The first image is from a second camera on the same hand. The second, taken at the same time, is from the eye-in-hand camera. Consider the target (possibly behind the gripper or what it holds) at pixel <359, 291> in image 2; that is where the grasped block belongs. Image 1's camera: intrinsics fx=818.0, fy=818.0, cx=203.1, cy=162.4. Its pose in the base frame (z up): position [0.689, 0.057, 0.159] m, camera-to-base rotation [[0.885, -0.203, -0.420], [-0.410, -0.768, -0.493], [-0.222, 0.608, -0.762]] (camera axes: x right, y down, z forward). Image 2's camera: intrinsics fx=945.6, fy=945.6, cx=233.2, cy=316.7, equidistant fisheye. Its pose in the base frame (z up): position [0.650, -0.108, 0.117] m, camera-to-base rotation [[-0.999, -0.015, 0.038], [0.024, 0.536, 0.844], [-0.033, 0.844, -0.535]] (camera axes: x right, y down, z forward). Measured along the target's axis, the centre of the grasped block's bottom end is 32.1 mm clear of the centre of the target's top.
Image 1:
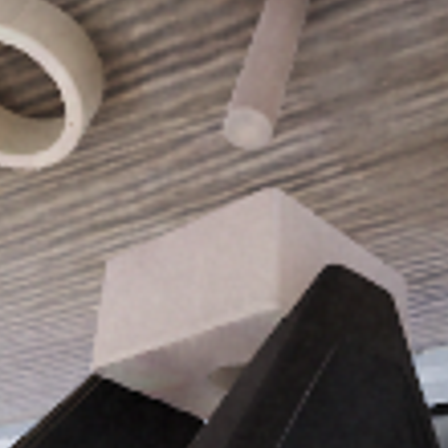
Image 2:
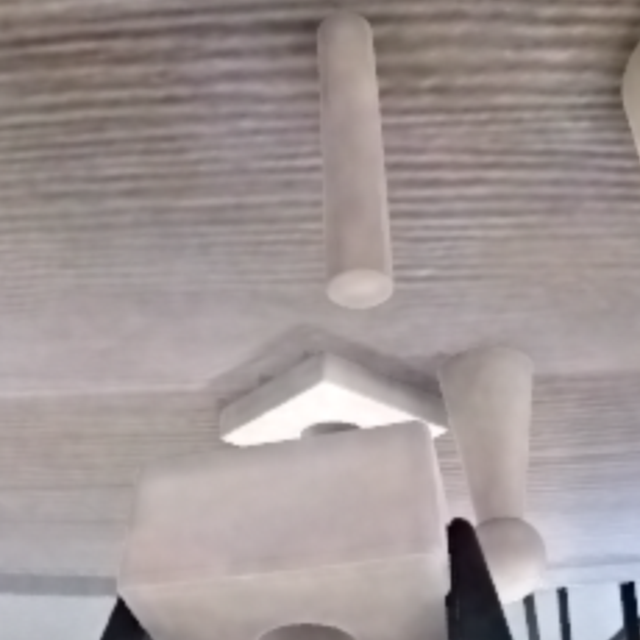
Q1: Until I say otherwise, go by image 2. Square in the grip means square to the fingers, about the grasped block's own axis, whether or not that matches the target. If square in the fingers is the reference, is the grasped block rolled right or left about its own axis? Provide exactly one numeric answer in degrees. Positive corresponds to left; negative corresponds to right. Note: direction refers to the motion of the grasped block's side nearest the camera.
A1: 0
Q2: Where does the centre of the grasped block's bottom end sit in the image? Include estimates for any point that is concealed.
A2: [310, 526]
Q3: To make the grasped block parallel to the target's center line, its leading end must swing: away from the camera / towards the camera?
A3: towards
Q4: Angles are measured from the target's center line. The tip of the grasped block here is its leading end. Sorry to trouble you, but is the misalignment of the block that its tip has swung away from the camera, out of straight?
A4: Yes
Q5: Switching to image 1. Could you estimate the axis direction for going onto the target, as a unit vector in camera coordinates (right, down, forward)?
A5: [0.22, -0.61, 0.76]
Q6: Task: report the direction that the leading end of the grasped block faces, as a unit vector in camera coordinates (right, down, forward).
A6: [0.06, -0.81, 0.59]
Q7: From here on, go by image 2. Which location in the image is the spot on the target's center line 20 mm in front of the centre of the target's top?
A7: [365, 434]
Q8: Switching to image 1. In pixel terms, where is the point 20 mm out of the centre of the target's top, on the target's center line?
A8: [222, 207]
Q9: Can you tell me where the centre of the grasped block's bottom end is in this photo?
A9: [255, 270]
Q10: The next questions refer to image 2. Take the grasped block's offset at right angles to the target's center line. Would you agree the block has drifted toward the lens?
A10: Yes
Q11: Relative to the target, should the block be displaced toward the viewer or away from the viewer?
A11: Away from the viewer
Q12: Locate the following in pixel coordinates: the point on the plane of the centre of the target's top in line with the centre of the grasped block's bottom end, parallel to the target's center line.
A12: [308, 279]
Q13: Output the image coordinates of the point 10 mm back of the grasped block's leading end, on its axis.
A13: [308, 603]
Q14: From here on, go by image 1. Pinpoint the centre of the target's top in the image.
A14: [247, 129]
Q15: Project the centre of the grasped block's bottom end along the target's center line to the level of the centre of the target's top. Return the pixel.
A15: [289, 132]
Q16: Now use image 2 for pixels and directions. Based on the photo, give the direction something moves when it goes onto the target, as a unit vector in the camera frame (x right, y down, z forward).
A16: [0.03, -0.84, 0.54]
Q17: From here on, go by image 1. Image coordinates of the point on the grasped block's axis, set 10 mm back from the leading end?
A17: [253, 339]
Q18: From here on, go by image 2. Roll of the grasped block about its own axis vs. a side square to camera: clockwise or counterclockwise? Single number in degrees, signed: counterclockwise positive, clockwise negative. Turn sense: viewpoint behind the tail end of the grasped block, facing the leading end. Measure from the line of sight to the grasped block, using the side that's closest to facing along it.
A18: 14
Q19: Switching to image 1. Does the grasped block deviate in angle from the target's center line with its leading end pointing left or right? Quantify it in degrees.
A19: 11° left
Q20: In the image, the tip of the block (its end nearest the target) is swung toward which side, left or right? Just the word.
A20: left
